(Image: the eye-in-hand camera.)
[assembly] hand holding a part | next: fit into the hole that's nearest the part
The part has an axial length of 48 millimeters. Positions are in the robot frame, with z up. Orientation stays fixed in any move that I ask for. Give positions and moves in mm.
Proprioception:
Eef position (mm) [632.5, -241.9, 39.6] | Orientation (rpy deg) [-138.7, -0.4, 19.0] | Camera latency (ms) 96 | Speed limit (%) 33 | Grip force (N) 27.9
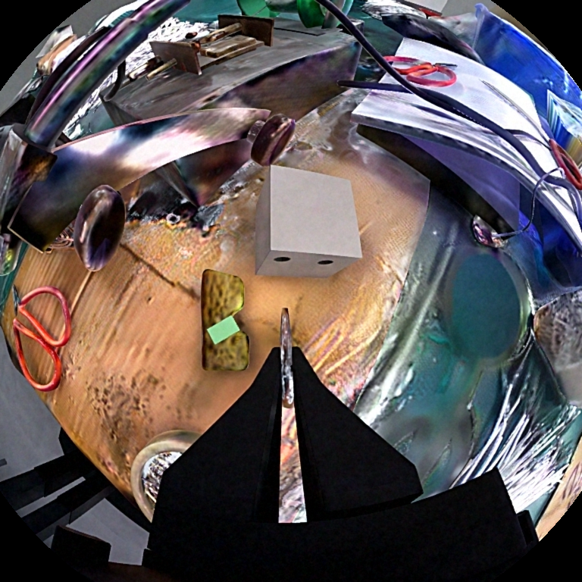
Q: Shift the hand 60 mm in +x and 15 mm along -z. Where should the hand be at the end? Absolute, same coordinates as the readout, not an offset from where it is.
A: [692.5, -241.9, 24.6]
